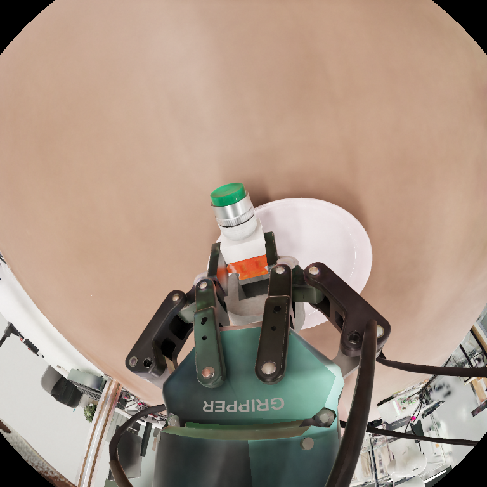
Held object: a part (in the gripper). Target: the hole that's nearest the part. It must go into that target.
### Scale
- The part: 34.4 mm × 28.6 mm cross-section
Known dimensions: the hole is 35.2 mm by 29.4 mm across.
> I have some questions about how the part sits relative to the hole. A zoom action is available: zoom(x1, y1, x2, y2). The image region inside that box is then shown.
zoom(160, 140, 360, 340)
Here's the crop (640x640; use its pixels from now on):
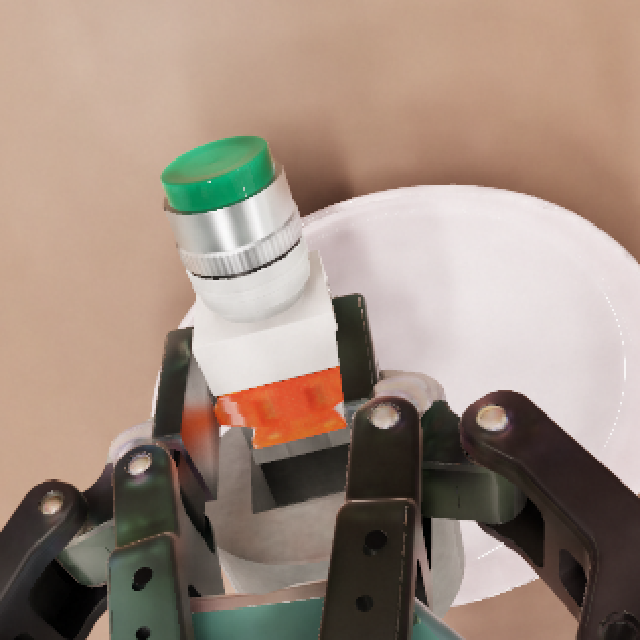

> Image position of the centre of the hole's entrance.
[313, 460]

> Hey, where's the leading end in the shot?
[309, 439]

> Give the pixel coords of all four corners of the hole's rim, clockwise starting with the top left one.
[250, 443], [368, 410], [387, 479], [252, 514]

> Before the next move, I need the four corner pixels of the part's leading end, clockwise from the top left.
[255, 439], [360, 413], [366, 438], [256, 465]

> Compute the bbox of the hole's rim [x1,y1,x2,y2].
[250, 410, 387, 514]

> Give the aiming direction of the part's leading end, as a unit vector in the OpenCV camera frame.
[0.27, 0.78, 0.56]

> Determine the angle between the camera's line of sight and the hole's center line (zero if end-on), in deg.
50.2

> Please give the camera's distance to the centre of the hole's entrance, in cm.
18.2 cm

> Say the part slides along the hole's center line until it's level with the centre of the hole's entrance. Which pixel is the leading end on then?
[312, 448]

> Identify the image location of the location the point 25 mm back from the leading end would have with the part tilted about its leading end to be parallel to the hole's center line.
[283, 364]

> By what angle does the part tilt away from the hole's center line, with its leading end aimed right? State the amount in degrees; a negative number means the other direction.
-0.3

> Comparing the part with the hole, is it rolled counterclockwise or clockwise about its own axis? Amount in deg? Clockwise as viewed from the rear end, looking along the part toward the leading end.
0.9 deg clockwise

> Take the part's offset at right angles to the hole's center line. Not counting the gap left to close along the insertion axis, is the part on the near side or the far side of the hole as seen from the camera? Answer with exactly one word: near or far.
far

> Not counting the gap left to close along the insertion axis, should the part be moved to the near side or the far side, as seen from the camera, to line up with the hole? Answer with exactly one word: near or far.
near

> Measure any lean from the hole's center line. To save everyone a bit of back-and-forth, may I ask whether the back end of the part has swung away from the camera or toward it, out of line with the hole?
Toward

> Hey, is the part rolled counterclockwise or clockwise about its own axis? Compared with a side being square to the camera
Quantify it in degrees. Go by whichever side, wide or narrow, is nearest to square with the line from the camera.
7.6 deg clockwise
